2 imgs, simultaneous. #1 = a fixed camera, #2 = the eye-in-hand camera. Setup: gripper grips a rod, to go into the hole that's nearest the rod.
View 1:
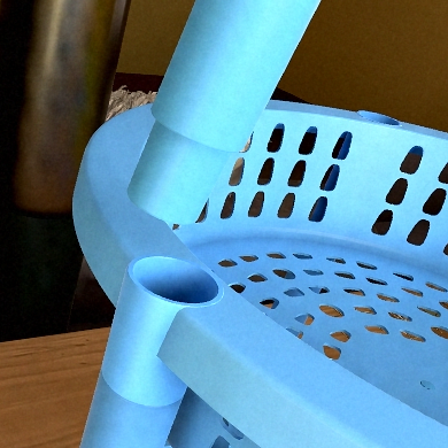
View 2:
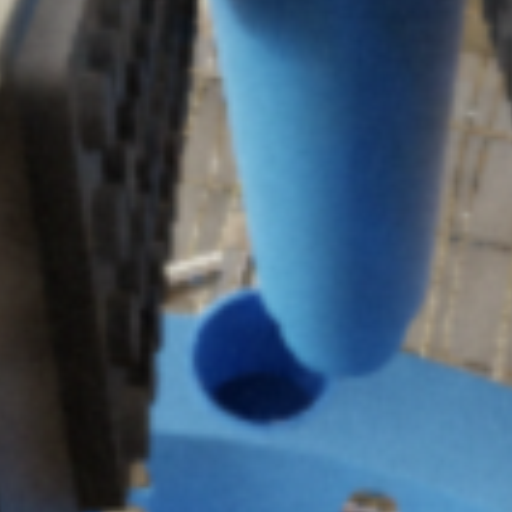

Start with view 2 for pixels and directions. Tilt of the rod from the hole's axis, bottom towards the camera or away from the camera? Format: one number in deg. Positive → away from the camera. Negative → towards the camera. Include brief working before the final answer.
Bottom at [344, 317]
50 mm back along its center line: [341, 165]
If it were straight, that would be at [376, 108]
The difference has a component of 56.7 px towards the camera
At about 7.96 px/mm, that's 56.7 / 7.96 = 7.1 mm
Its upper end leans asin(7.1 / 50) = 8° that way, so its bottom points away from the camera
Final answer: 8
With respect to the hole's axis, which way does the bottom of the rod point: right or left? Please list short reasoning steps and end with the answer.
Bottom at [344, 317]
50 mm back along its center line: [341, 165]
If it were straight, that would be at [376, 108]
The difference has a component of 29.9 px left
At about 9.53 px/mm, that's 29.9 / 9.53 = 3.1 mm
Its upper end leans asin(3.1 / 50) = 4° that way, so its bottom points right
Final answer: Right
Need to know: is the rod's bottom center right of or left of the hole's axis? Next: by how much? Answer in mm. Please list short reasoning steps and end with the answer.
Bottom at [344, 317], hole at [264, 357]
Gap along the axis ≈ 13.1 mm
Pushed straight in, it lands at [338, 358]
Its miss has a component of 73.4 px right
Scale that way ≈ 7.11 px/mm
Offset = 73.4 / 7.11 = 10.3 mm
Final answer: 10.3 mm right
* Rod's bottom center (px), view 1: [161, 206]
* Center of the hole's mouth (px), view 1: [175, 278]
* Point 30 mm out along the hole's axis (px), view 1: [217, 151]
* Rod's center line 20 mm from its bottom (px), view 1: [200, 121]
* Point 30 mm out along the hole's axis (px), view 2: [270, 255]
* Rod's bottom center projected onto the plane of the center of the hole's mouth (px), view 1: [146, 256]
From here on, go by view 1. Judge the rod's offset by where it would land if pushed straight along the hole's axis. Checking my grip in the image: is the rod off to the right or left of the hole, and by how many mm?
Left, 7.9 mm
